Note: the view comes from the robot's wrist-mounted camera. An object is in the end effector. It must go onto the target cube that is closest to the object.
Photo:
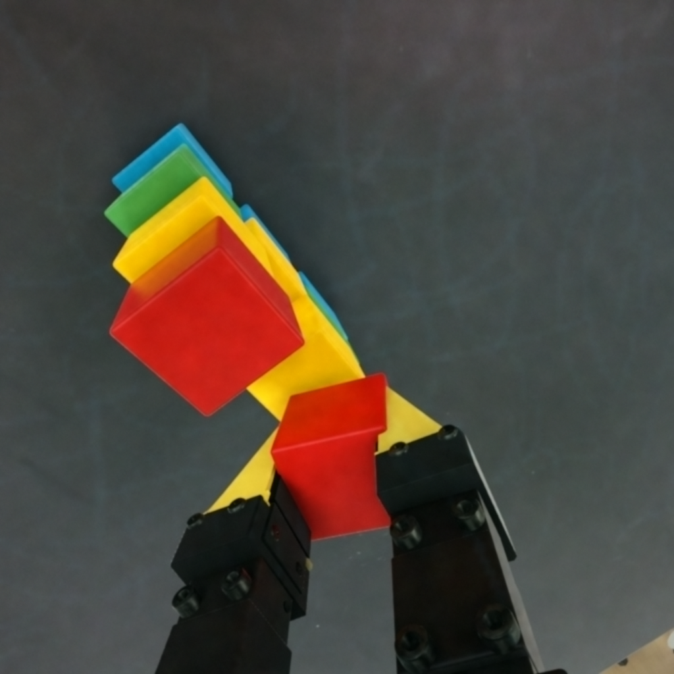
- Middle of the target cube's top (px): (310, 388)
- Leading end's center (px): (349, 424)
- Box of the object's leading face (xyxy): [288, 371, 409, 473]
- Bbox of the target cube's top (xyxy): [242, 327, 373, 442]
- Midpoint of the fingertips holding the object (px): (347, 430)
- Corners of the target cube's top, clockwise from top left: (242, 386), (321, 327), (373, 390), (300, 442)
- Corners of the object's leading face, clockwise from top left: (288, 394), (384, 371), (409, 454), (319, 473)
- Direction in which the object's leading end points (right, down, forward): [0.08, -0.36, 0.93]
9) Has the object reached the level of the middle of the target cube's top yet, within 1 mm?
No
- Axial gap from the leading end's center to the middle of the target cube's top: 10.9 mm
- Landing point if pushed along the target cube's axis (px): (341, 405)
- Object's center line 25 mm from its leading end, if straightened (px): (372, 482)
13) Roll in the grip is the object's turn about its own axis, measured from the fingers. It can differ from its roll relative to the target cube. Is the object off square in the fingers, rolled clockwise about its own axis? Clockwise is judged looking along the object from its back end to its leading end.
Yes
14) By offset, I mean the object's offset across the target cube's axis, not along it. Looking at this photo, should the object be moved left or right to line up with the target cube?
It should be moved left.
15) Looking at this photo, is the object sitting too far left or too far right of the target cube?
It's sitting too far right.
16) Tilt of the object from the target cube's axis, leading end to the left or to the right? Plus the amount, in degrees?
Right, 15°
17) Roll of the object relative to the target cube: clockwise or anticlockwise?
Clockwise
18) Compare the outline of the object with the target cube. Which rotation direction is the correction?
Counterclockwise
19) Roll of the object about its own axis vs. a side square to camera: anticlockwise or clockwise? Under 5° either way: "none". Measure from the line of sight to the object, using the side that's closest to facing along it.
Anticlockwise
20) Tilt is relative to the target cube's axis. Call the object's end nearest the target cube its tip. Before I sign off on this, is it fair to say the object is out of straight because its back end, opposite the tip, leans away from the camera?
No
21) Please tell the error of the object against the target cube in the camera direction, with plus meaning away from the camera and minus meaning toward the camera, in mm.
+10.5 mm
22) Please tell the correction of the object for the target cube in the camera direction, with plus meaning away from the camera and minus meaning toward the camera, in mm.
-10.5 mm
